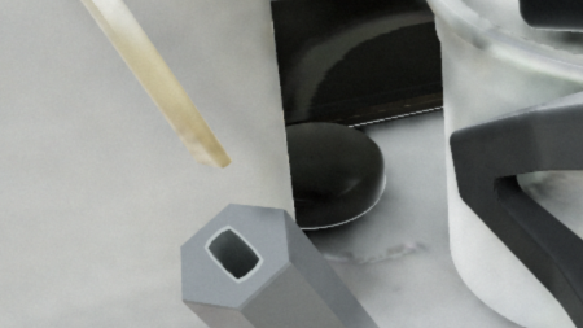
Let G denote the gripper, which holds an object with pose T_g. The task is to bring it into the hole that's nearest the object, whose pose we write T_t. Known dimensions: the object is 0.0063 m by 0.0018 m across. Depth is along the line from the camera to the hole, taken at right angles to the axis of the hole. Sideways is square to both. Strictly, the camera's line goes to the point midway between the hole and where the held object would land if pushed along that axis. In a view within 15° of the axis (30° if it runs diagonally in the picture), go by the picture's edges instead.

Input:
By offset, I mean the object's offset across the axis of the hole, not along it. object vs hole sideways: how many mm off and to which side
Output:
5.8 mm, right

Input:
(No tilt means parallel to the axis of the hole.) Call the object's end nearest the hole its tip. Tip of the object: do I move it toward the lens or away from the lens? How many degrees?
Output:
Away from the lens, 14°

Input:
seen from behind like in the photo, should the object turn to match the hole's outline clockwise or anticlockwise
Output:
clockwise

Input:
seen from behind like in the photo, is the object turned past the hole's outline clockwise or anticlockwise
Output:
anticlockwise

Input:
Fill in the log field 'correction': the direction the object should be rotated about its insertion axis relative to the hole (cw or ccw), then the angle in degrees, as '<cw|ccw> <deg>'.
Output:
cw 17

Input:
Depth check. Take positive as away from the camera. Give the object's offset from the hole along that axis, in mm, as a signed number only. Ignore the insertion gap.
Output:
+1.9

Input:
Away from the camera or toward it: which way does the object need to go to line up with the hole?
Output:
toward
